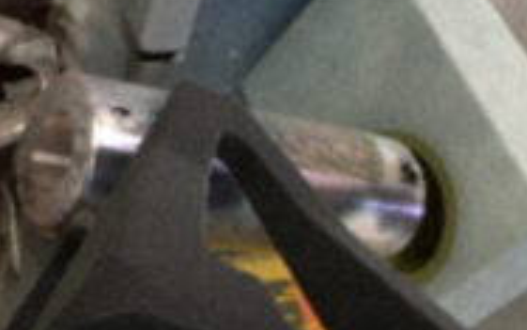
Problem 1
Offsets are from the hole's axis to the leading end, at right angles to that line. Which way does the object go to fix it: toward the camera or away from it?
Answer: Away from the camera, 5.0 mm.
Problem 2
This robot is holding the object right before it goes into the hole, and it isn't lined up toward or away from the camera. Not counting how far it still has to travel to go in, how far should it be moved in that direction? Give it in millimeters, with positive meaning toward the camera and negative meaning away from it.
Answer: -5.0 mm
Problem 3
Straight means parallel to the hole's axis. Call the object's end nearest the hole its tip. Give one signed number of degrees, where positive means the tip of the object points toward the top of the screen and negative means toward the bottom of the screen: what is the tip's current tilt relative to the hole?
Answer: -6
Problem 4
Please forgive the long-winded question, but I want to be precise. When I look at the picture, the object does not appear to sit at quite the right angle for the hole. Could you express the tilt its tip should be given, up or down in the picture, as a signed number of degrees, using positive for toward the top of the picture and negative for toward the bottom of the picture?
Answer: +6°
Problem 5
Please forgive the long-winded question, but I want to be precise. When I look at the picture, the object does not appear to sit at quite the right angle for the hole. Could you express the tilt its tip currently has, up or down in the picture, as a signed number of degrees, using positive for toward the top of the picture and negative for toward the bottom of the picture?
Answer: -6°
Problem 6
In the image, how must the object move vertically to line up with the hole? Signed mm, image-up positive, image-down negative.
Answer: -2.5 mm
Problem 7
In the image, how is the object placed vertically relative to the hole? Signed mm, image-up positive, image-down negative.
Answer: +2.5 mm
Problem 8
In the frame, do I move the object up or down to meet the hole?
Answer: down
